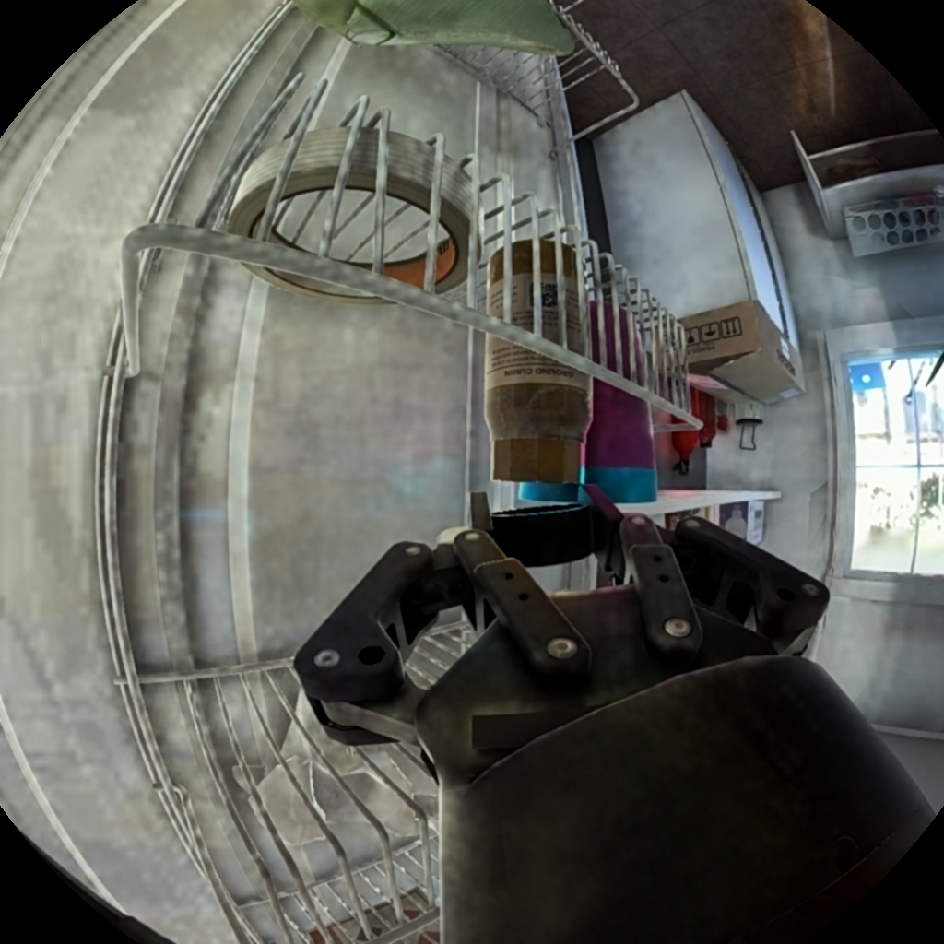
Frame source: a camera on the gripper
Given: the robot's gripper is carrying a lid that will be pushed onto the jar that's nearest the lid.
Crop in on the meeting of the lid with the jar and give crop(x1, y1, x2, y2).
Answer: crop(450, 440, 640, 630)
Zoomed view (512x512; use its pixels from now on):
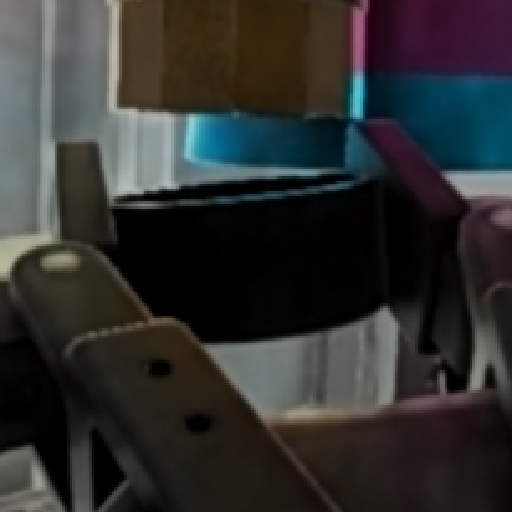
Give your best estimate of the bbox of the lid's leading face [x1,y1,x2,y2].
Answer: [94, 172, 380, 205]
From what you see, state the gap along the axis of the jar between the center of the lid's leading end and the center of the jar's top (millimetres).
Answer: 11.0 mm
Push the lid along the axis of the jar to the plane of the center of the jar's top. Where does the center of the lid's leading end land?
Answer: (239, 115)
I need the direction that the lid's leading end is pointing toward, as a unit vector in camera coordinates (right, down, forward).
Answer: [-0.09, -0.99, 0.04]
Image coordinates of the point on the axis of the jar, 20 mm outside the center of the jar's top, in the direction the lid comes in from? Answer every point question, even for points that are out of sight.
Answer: (231, 249)
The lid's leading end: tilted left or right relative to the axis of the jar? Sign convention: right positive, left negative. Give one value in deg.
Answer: -7
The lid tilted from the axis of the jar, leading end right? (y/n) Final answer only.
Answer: No
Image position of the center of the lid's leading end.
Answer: (237, 188)
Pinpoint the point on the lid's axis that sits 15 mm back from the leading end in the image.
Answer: (245, 286)
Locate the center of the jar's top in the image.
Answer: (236, 115)
